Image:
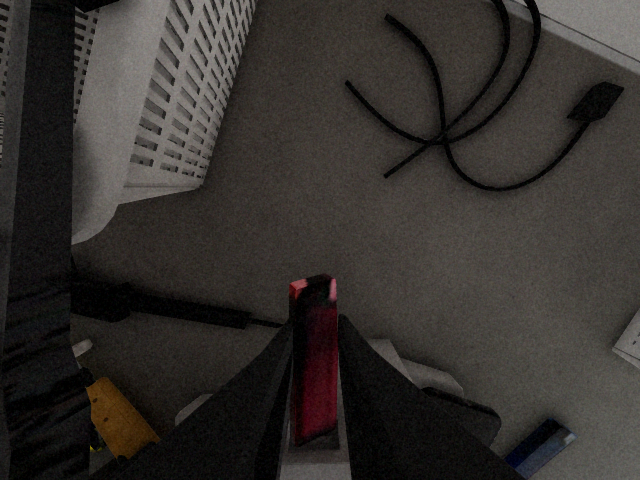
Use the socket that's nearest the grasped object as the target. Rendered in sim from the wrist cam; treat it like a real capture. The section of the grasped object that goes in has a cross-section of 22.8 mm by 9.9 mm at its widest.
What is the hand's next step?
Roll the grasped object 25° clockwise, as seen from its rear end. Then slide it straight in.

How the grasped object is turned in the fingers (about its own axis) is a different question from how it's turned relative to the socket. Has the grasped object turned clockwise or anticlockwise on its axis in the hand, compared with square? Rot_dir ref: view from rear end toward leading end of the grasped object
anticlockwise

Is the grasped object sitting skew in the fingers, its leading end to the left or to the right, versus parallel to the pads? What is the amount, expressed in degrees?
right, 1°
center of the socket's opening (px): [313, 433]
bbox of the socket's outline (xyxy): [284, 419, 341, 450]
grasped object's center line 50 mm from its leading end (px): [311, 342]
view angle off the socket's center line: 39°
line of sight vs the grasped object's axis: 40°
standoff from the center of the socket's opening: 4.6 mm
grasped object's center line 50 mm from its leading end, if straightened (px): [310, 342]
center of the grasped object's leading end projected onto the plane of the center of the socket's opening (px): [313, 437]
